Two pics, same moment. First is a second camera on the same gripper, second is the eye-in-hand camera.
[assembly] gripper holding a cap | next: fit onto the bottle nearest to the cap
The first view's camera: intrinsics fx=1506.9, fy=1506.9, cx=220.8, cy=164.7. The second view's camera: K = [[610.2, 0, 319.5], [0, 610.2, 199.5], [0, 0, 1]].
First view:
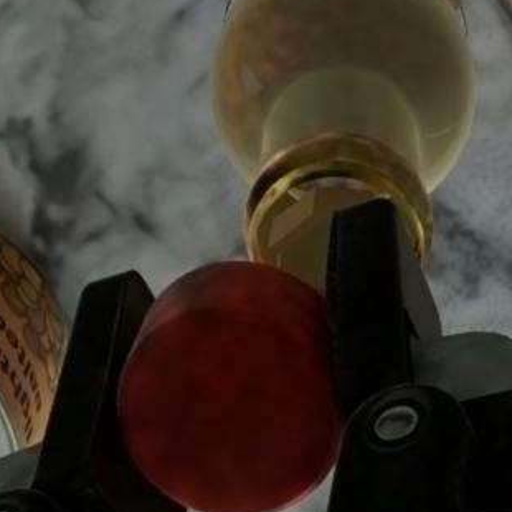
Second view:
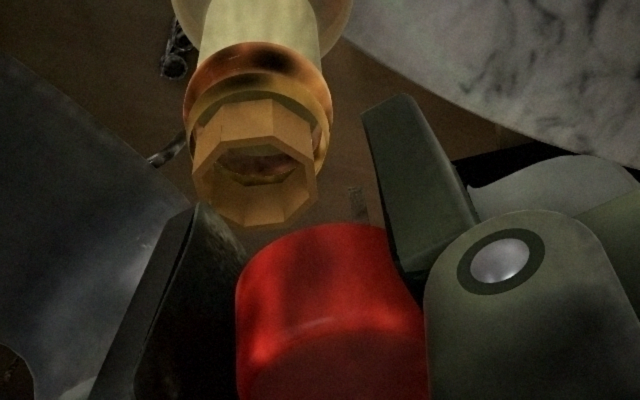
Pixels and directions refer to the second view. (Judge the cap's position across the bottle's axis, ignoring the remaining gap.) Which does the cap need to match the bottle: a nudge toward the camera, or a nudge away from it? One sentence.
It needs a nudge away from the camera.
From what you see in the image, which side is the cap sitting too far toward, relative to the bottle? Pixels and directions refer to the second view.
The right
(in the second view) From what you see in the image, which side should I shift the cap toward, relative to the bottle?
The left
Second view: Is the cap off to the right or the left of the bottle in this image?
The right
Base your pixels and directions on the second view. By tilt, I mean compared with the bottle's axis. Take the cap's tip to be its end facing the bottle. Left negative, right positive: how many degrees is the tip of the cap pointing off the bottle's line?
-2°
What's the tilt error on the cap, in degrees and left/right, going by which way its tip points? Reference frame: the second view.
2° left
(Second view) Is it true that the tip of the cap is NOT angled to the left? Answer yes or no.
no
